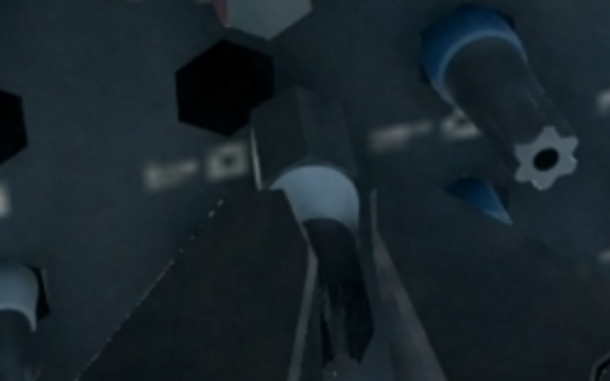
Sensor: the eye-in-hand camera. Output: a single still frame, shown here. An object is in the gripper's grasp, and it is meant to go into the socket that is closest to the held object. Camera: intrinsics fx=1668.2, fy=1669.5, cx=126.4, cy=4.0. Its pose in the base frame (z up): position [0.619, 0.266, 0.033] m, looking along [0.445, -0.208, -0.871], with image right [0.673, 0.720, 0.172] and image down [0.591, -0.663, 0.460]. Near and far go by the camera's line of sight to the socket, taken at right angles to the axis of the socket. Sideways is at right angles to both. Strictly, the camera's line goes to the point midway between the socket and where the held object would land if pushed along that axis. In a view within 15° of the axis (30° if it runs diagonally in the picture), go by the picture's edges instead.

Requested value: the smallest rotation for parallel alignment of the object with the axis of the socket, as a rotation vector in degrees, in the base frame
[-7, 6, 0]

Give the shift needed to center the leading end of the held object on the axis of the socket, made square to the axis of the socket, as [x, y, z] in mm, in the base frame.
[-4.4, -2.0, 0.0]

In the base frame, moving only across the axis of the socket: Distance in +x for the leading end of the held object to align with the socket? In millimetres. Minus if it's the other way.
-4.4

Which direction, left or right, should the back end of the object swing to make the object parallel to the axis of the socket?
Right

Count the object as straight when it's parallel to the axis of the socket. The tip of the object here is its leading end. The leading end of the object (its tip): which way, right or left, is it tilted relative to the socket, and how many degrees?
Right, 8.5°

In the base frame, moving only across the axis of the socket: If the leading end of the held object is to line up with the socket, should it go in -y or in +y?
-y

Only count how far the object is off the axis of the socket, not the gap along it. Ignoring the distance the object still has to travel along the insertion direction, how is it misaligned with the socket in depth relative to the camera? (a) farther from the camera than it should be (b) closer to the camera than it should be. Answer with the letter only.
a

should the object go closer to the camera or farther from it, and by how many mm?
closer to the camera, 3.4 mm
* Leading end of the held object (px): (295, 124)
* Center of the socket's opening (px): (226, 88)
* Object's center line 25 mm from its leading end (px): (340, 359)
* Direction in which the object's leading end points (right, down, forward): [-0.01, -0.47, 0.88]
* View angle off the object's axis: 33.0 degrees
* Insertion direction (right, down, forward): [-0.17, -0.46, 0.87]
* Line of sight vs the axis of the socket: 33.3 degrees
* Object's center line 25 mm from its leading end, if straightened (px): (408, 352)
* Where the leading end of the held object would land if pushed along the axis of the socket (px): (285, 104)
